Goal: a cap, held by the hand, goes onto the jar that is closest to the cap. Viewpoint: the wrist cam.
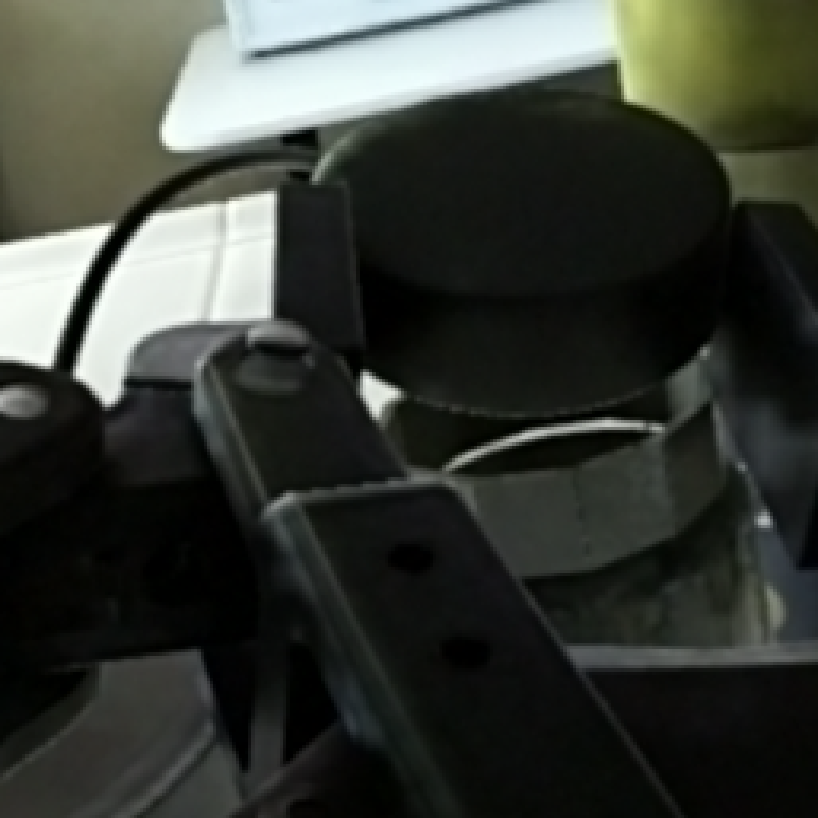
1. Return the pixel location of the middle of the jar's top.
(542, 401)

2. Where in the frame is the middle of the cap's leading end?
(521, 293)

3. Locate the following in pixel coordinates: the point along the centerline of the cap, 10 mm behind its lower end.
(520, 215)

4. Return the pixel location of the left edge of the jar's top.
(369, 434)

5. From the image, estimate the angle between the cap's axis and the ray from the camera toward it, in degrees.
55 degrees

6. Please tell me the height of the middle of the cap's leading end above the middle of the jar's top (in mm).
12.1 mm

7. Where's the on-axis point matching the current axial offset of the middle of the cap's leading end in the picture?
(523, 300)

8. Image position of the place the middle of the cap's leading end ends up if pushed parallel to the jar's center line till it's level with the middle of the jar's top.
(540, 393)

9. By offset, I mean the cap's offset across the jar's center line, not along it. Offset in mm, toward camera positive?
-2.3 mm

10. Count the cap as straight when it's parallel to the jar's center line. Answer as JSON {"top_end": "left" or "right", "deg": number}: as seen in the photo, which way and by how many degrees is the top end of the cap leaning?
{"top_end": "right", "deg": 8}

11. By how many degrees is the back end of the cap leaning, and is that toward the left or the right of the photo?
8°, toward the right.

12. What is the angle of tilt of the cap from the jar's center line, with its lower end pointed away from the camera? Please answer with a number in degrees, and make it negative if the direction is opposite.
+16

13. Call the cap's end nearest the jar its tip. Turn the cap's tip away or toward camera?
toward
